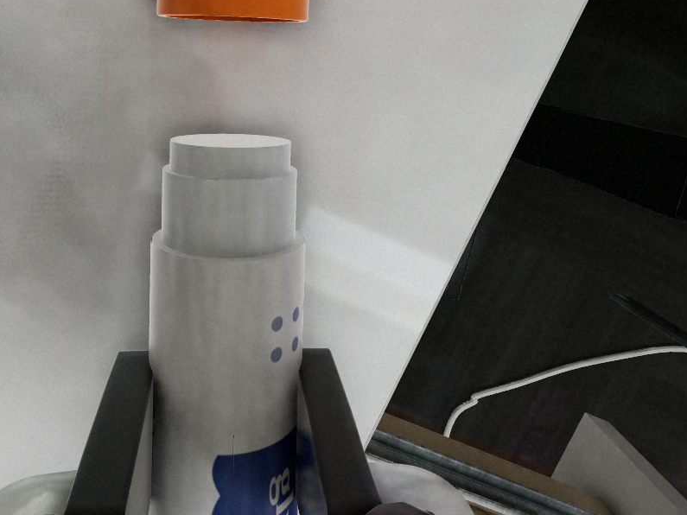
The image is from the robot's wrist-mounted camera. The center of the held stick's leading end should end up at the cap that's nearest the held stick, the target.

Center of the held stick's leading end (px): (230, 139)
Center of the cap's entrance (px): (232, 18)
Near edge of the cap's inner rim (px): (232, 16)
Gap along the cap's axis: 21.3 mm
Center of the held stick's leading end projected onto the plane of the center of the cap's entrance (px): (234, 17)
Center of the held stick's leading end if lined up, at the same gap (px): (229, 134)
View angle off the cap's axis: 88 degrees
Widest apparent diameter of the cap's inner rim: 135 px
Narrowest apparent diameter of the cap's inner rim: 5 px
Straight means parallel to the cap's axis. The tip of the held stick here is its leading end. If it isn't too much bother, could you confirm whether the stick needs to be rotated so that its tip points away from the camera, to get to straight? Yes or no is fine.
No
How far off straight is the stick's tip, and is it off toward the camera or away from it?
4°, away from the camera
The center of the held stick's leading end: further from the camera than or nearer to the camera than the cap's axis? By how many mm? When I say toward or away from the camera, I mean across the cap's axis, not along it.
Can't tell exactly from this view: probably between 11.0 mm nearer and 13.0 mm further. A closer look or another angle would help.
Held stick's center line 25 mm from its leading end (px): (227, 280)
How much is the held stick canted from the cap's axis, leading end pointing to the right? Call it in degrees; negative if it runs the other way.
-1
